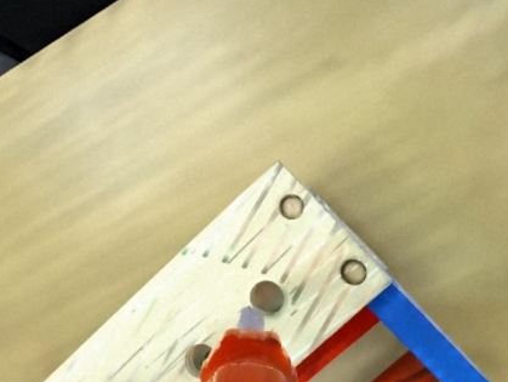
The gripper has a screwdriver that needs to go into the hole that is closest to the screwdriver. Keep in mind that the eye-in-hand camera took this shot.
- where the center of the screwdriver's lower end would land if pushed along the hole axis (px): (265, 304)
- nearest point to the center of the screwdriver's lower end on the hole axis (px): (252, 304)
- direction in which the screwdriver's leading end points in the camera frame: [0.04, -0.05, 1.00]
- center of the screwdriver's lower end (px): (250, 311)

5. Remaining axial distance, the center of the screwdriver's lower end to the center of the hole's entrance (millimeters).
Can't tell exactly when looking along the axis: probably 20 to 44 mm. A side view would help.

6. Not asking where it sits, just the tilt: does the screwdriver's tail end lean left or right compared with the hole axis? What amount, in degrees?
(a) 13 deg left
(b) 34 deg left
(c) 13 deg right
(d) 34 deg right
c

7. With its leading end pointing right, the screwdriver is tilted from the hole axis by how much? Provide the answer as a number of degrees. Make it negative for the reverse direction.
-13
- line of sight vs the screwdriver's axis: 16 deg
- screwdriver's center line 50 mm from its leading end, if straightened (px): (211, 331)
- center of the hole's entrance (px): (266, 297)
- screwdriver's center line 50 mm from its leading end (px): (249, 362)

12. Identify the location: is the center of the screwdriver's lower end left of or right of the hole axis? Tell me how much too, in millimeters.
left, 0.5 mm

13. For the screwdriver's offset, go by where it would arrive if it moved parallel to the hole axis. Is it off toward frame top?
No

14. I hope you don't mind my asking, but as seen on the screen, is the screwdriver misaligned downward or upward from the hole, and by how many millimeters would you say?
Downward, 2.6 mm

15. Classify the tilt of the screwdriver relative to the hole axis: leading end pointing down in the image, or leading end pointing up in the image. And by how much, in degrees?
up, 10 deg
